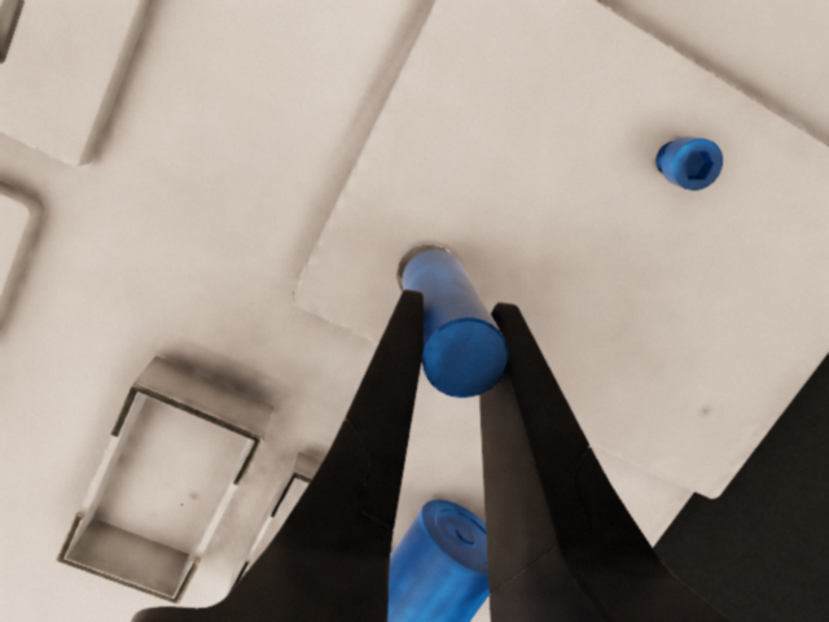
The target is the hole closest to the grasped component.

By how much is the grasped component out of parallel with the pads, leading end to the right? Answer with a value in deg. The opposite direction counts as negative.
0

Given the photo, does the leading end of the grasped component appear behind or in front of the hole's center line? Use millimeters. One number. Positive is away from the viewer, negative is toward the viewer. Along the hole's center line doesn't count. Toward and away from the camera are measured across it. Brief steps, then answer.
Leading end at x=433, y=279, hole at x=428, y=274
Gap along the axis ≈ 19.2 mm
Pushed straight in, it lands at x=428, y=260
Its miss has a component of 14.0 px toward the viewer
Scale that way ≈ 3.47 px/mm
Offset = 14.0 / 3.47 = 4.0 mm
=> -4.0

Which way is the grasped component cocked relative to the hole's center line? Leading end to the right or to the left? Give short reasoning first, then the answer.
Leading end at x=433, y=279
30 mm back along its center line: x=451, y=322
If it were straight, that would be at x=445, y=320
The difference has a component of 4.6 px to the right
At about 4.81 px/mm, that's 4.6 / 4.81 = 1.0 mm
Its rear end leans asin(1.0 / 30) = 2° that way, so its leading end points to the left
=> Left

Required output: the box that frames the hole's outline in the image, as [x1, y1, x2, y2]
[397, 244, 458, 303]

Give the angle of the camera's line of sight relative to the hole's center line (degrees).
16
